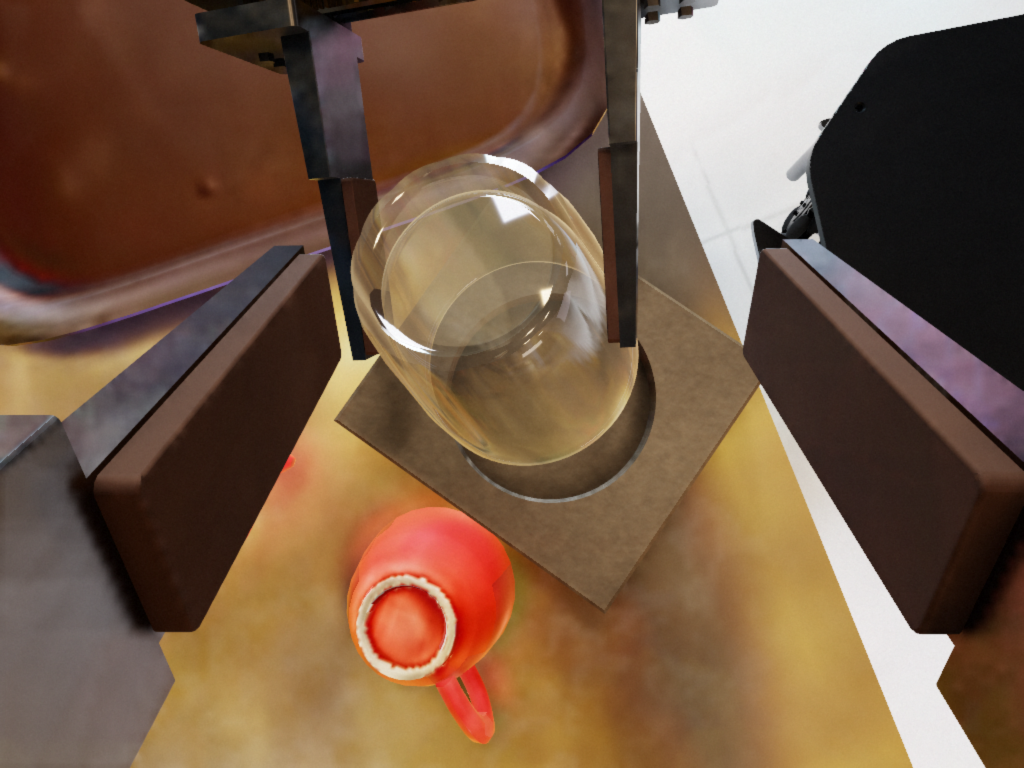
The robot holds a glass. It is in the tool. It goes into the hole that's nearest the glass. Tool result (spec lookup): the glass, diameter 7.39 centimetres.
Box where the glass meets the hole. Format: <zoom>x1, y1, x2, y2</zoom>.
<zoom>190, 150, 680, 640</zoom>
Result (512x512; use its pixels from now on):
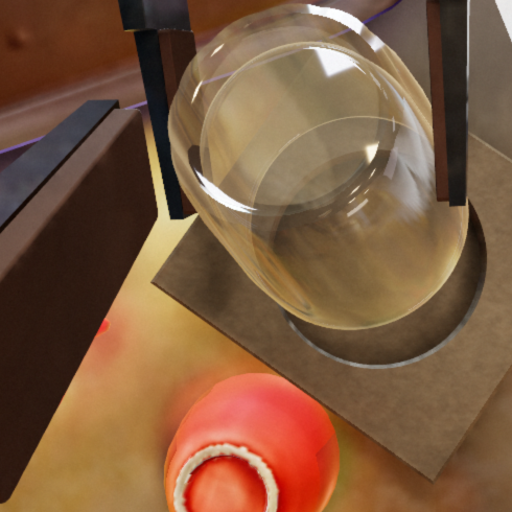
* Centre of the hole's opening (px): [376, 257]
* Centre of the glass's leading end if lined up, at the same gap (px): [377, 255]
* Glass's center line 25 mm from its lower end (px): [336, 192]
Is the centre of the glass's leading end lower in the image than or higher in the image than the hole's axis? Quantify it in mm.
12 mm higher
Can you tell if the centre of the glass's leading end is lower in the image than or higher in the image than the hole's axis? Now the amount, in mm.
12 mm higher
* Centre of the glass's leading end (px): [353, 217]
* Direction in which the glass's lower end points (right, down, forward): [0.22, 0.25, 0.94]
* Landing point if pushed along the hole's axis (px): [353, 221]
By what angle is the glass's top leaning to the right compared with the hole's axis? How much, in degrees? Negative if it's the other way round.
-11
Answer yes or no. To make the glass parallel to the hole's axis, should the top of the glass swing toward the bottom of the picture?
Yes
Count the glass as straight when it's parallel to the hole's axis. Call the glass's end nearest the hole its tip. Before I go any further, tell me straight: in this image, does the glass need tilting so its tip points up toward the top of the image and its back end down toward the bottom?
Yes
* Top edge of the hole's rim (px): [375, 149]
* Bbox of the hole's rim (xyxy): [267, 149, 486, 368]
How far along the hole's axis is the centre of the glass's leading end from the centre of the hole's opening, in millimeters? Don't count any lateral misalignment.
Can't tell exactly from nearly end-on: probably 3 to 27 mm. A look from the side would settle it.
